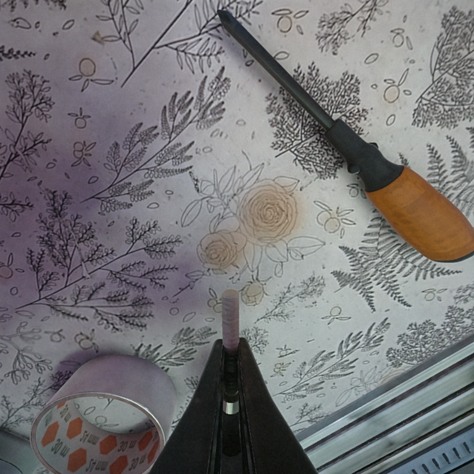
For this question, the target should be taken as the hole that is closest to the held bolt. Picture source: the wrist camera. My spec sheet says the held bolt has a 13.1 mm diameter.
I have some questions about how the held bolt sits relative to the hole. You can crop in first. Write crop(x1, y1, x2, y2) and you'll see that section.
crop(160, 294, 340, 474)
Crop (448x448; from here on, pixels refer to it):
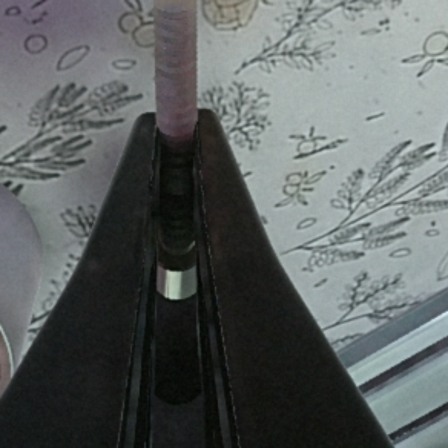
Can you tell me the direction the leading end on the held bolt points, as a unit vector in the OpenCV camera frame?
[0.00, 0.98, 0.20]
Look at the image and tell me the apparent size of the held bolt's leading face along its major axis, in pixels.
71
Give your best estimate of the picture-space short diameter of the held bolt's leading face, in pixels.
61
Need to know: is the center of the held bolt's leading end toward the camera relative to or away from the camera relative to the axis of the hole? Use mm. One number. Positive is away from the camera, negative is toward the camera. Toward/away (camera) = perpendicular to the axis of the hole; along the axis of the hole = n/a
+5.4
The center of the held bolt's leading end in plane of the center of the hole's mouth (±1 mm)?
no
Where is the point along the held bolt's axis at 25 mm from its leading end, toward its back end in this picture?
(177, 167)
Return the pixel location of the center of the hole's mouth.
(178, 348)
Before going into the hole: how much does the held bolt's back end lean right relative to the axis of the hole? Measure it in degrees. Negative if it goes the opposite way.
+2
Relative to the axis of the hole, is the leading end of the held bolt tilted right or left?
left
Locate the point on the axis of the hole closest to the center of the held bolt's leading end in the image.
(175, 295)
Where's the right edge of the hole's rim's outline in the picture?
(215, 342)
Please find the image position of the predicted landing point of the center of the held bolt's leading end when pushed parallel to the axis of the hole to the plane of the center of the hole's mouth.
(180, 314)
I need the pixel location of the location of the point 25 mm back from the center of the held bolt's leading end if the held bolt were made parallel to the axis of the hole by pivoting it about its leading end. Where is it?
(174, 167)
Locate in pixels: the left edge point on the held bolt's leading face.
(147, 267)
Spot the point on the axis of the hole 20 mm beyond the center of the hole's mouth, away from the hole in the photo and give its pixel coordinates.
(174, 274)
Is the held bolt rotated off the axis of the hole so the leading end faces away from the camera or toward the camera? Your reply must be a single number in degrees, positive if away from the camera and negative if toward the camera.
0
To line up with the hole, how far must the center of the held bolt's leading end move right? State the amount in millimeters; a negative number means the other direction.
-0.9
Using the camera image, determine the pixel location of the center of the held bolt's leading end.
(178, 263)
